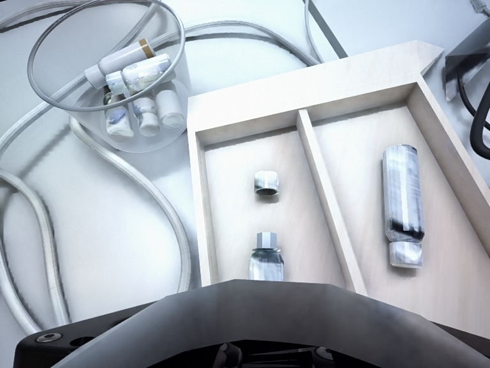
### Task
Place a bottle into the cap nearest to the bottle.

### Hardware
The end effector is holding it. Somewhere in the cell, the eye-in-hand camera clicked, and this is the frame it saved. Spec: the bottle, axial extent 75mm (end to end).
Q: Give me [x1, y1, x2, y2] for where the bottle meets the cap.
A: [170, 130, 340, 300]
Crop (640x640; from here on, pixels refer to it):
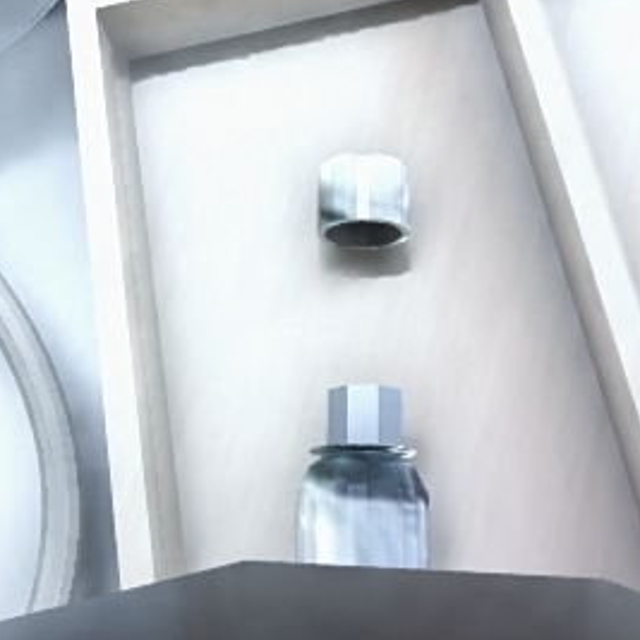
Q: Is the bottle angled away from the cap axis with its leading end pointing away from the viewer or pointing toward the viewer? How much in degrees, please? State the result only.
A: Away, 1 deg
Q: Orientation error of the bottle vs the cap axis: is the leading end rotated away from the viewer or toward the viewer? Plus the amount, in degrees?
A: Away, 1 deg
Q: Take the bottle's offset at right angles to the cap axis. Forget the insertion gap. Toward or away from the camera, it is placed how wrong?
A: Too much toward the camera
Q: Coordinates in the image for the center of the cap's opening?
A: (363, 234)
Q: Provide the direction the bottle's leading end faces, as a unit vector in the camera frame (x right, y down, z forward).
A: [0.02, -0.92, 0.38]
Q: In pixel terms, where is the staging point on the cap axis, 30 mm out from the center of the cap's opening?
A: (364, 392)
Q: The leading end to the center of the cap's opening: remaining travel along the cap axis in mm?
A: 32 mm
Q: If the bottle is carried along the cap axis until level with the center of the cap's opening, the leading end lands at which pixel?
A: (364, 217)
